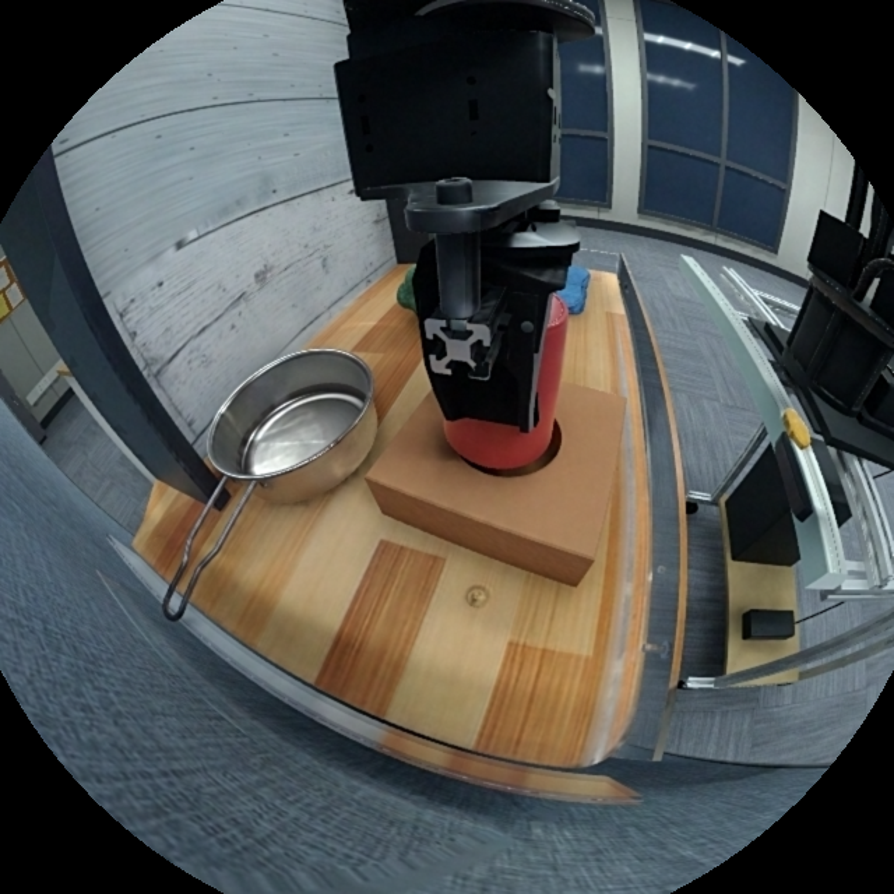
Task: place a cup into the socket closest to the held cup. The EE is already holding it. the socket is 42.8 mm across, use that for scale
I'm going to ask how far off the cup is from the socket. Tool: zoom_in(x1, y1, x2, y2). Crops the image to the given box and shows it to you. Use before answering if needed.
zoom_in(380, 350, 640, 610)
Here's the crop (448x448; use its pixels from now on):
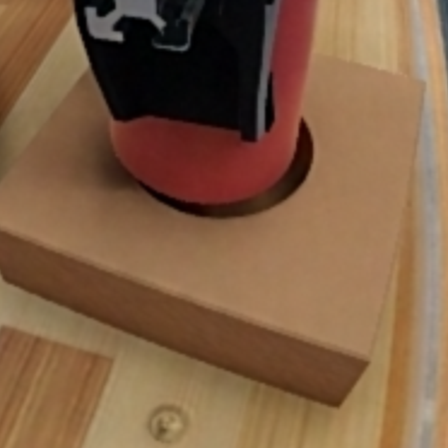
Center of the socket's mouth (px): (219, 141)
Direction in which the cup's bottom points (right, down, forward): [0.02, 0.63, 0.78]
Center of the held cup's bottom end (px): (204, 128)
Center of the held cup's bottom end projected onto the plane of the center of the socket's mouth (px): (204, 137)
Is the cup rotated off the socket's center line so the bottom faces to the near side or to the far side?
Far side
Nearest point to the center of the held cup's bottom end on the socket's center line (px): (220, 132)
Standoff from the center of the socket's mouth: 3.0 mm
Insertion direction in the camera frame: [0.11, 0.66, 0.75]
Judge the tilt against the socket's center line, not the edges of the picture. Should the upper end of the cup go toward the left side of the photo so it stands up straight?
Yes
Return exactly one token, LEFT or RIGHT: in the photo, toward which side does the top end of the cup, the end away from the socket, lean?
RIGHT
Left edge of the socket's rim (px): (126, 140)
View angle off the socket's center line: 43°
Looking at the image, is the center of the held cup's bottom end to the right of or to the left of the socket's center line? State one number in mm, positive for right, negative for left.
-3.6
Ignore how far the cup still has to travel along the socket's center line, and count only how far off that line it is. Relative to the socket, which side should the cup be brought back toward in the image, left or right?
Right
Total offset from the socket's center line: 3.9 mm
